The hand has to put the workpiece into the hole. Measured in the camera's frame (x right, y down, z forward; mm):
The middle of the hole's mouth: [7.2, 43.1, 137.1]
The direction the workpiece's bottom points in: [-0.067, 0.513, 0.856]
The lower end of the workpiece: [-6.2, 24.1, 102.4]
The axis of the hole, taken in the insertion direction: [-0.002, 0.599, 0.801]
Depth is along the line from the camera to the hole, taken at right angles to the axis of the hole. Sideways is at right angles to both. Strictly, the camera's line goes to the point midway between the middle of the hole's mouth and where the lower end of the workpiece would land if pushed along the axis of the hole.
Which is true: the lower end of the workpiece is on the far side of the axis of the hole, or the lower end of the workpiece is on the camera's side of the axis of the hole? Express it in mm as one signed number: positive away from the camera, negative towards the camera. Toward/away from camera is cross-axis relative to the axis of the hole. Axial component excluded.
-5.9

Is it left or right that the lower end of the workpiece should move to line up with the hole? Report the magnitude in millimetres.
13.4 mm right

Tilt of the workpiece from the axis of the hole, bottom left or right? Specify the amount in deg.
4 deg left

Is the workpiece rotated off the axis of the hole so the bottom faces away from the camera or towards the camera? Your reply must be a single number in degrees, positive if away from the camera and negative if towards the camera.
6
